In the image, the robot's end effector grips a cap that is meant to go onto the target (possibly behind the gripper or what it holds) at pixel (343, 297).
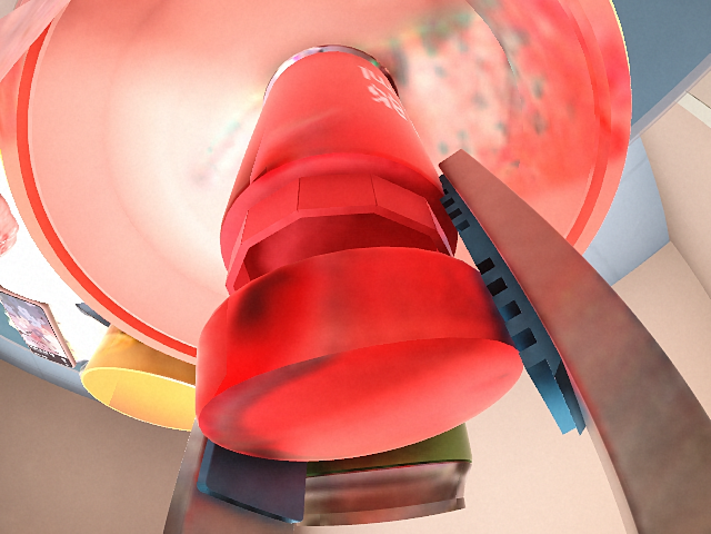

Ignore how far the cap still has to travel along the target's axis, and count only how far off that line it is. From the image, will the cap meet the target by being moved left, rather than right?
Yes
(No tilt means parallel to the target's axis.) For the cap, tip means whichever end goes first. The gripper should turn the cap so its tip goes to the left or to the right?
So the tip goes to the right.
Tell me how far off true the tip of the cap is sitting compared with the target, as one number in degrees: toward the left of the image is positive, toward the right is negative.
5.6°
